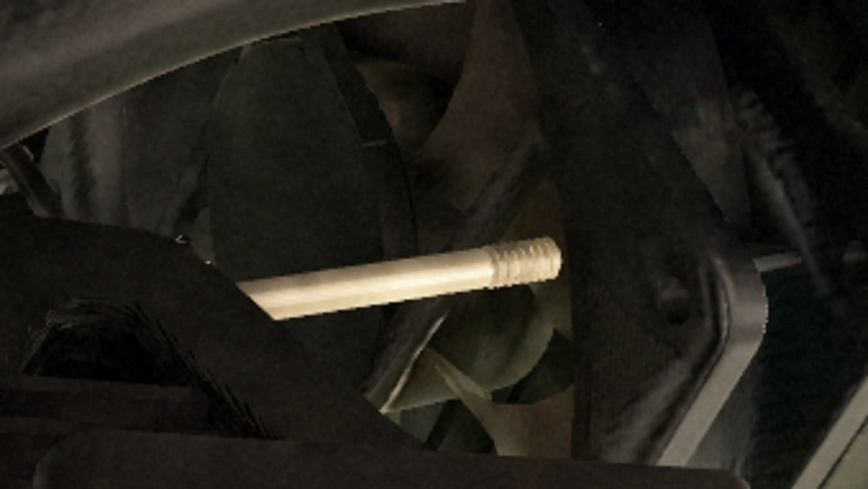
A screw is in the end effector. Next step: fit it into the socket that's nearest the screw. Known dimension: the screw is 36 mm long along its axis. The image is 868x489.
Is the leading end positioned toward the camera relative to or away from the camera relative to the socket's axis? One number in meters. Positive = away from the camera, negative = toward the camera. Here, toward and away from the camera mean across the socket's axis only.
-0.003

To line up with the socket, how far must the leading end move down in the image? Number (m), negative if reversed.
+0.005

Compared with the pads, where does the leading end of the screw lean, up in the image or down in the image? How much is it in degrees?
Up, 5°
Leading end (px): (553, 257)
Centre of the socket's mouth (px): (674, 301)
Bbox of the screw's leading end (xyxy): [542, 236, 564, 278]
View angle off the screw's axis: 60°
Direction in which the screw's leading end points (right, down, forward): [0.86, -0.04, 0.51]
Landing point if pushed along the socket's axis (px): (682, 235)
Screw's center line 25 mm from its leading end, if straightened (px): (276, 305)
